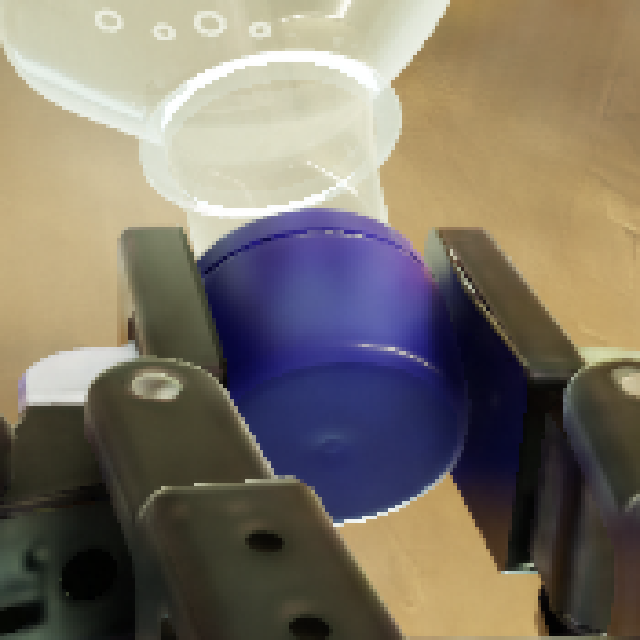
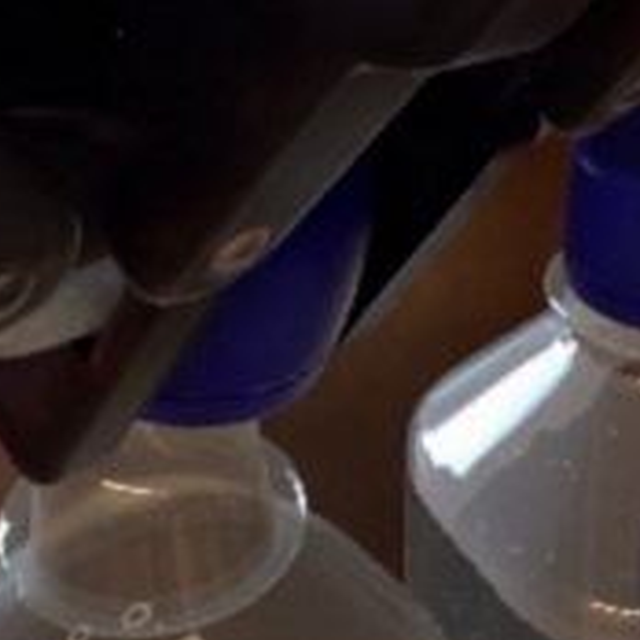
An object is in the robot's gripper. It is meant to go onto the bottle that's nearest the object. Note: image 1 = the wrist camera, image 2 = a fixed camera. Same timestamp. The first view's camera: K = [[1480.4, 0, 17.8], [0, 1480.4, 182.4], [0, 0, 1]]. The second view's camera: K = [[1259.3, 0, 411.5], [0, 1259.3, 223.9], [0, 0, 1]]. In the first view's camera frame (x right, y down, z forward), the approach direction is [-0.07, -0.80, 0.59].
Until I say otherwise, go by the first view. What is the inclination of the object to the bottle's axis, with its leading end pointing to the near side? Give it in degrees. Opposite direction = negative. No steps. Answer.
-14
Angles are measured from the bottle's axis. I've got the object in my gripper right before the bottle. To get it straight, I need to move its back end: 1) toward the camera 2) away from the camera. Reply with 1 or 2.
2
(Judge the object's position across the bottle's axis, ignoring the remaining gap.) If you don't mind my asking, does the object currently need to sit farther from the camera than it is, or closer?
farther
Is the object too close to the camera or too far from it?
Too close
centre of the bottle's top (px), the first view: (296, 261)
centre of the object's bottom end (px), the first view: (301, 298)
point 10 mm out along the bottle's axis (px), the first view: (311, 333)
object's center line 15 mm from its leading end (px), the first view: (321, 398)
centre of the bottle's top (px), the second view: (138, 378)
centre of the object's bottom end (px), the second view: (183, 323)
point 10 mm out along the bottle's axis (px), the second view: (129, 296)
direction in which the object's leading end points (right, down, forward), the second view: [-0.23, 0.78, 0.58]
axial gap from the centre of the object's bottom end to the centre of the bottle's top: 8.7 mm
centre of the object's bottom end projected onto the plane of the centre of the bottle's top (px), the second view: (189, 395)
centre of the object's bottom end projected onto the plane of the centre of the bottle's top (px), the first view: (287, 235)
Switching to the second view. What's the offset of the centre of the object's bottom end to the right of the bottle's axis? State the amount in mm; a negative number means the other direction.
4.9
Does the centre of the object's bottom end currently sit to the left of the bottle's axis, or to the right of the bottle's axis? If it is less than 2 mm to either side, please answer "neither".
right
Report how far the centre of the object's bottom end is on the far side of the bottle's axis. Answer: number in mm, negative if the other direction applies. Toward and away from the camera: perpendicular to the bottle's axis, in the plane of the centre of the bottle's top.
-3.9
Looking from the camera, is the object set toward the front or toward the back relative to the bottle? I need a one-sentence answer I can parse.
It is set toward the front.
